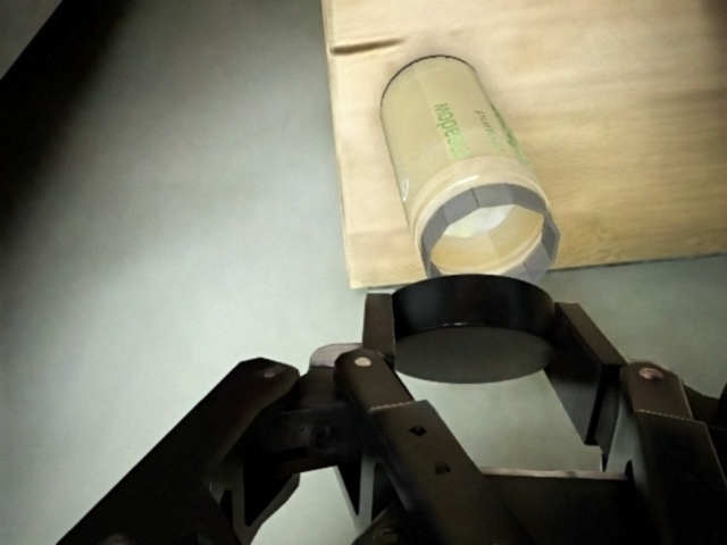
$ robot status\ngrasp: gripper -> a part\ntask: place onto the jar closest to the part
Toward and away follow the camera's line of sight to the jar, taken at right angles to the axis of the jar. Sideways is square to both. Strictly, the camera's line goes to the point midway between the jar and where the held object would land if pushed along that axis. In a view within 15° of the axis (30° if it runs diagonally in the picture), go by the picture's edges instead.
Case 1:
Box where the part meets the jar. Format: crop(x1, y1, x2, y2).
crop(320, 150, 640, 470)
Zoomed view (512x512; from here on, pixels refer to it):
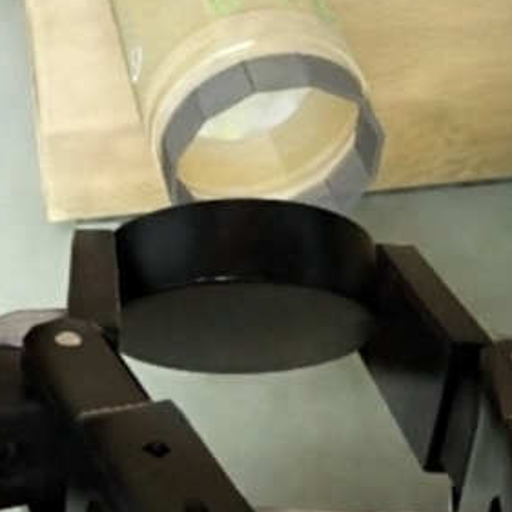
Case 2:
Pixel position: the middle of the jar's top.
(276, 169)
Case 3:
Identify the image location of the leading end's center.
(233, 259)
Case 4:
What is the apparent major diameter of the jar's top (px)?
223
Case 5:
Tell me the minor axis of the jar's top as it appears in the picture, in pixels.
155
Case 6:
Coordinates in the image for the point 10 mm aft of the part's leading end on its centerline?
(235, 311)
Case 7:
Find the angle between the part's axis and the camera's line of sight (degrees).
66
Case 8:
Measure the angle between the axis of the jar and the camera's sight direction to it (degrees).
44
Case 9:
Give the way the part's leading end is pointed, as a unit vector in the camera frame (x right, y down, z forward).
[0.04, -0.89, 0.46]
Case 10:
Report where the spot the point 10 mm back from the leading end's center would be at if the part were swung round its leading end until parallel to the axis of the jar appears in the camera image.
(246, 301)
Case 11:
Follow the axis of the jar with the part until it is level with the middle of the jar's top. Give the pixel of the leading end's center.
(210, 182)
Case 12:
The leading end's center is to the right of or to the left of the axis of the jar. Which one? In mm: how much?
12.8 mm left
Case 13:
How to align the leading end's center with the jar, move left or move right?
Right
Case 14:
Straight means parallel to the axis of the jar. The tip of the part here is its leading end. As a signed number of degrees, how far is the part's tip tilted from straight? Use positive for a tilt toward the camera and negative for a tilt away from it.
+16°
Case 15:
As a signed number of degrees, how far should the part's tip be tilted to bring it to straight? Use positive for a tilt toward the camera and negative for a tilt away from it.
-16°
